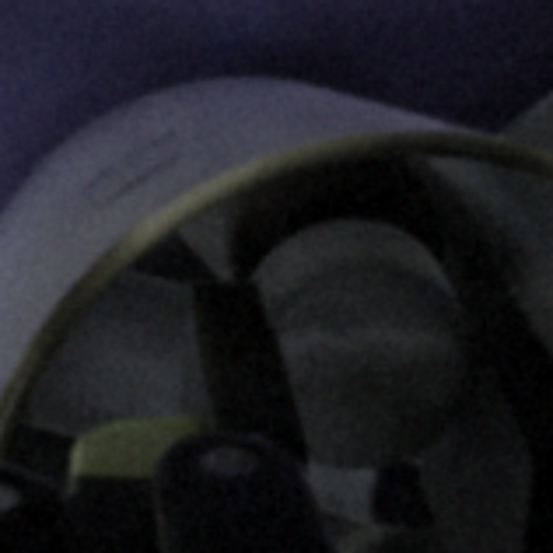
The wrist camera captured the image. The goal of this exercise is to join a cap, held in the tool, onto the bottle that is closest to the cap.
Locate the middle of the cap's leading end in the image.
(343, 318)

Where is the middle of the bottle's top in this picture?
(358, 258)

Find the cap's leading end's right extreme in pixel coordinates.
(449, 319)

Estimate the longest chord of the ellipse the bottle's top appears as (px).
156

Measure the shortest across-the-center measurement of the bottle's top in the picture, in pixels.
146

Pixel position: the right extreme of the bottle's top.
(434, 257)

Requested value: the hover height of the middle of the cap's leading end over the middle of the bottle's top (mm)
8.3

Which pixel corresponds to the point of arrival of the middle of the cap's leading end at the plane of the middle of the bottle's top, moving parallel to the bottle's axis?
(326, 303)

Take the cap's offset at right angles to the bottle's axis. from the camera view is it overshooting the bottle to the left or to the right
to the left

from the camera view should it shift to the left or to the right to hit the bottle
to the right

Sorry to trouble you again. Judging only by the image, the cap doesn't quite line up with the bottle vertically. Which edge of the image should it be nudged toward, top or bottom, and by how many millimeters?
Top, 4.7 mm

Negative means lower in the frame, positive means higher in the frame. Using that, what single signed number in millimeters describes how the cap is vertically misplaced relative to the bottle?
-4.7 mm

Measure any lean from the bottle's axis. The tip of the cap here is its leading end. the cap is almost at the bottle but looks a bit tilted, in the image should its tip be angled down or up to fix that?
its tip should be angled down.

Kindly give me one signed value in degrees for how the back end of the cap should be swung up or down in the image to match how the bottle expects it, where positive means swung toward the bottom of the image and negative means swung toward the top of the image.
-13°
